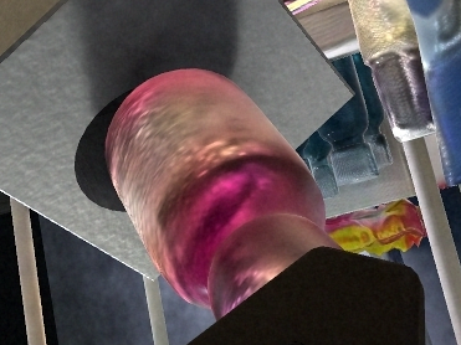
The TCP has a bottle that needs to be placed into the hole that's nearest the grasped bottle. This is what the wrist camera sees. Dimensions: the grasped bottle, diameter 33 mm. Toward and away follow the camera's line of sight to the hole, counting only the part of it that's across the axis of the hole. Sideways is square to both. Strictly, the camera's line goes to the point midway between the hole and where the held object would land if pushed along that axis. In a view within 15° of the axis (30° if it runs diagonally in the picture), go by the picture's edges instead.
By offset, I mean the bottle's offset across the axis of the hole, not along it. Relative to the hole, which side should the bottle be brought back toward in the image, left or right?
Left
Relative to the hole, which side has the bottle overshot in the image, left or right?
Right
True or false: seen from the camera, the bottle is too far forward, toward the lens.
True
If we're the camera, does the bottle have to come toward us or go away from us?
away from us
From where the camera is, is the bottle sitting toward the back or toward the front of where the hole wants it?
front
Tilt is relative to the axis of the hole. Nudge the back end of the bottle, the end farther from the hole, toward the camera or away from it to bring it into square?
Away from it
